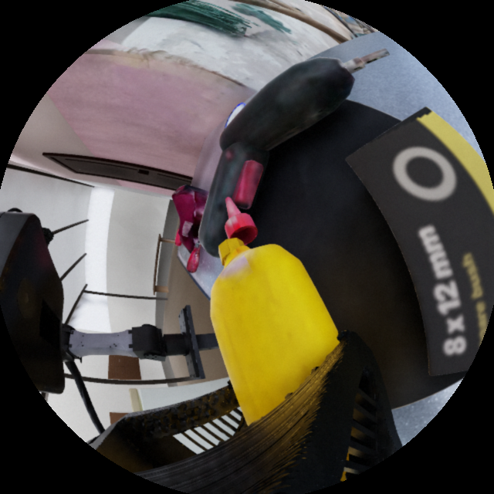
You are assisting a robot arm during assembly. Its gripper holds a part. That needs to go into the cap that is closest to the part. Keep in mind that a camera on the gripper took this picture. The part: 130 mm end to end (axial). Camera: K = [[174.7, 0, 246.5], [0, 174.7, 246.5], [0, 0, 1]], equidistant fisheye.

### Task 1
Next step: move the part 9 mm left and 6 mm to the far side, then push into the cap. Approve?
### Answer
No. That move goes the wrong way. Tilt the part's back end 5° to the far side, pivoting on its leading end. Shift the part 9 mm right and 6 mm to the far side. Then slide it straight in.
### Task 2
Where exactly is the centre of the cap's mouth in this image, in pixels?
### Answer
(243, 236)
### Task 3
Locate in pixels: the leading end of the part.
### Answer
(230, 246)
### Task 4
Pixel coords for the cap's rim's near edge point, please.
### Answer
(241, 228)
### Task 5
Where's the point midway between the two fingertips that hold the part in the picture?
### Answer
(301, 367)
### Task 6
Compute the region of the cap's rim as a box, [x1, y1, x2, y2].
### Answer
[230, 227, 256, 244]
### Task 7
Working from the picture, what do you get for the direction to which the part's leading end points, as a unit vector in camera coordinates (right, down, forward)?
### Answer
[-0.32, -0.75, 0.58]
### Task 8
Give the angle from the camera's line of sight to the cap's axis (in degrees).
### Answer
55°
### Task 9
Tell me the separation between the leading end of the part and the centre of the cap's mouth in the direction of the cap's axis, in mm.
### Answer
7 mm
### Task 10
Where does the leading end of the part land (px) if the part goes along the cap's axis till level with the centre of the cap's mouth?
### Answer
(227, 237)
